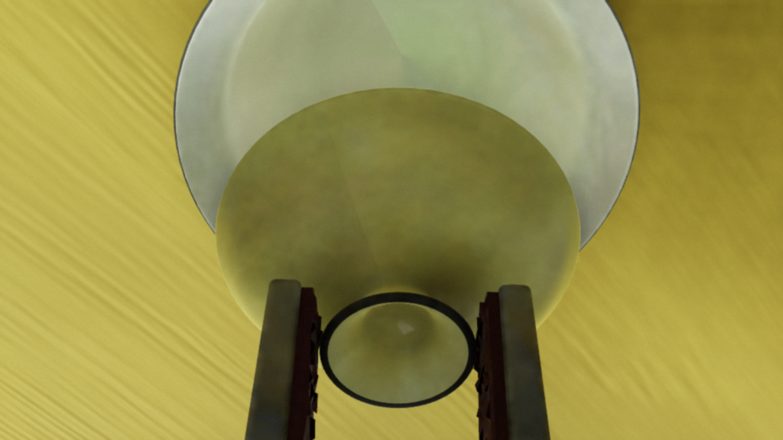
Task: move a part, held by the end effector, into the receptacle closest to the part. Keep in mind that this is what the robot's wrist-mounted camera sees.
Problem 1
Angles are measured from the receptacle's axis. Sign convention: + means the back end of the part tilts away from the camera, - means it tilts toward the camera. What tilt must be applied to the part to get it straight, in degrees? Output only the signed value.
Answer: -4
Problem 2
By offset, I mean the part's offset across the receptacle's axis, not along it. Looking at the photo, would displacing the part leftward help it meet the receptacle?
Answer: No
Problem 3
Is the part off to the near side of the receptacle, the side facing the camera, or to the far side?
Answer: far
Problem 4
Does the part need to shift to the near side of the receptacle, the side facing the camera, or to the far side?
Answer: near
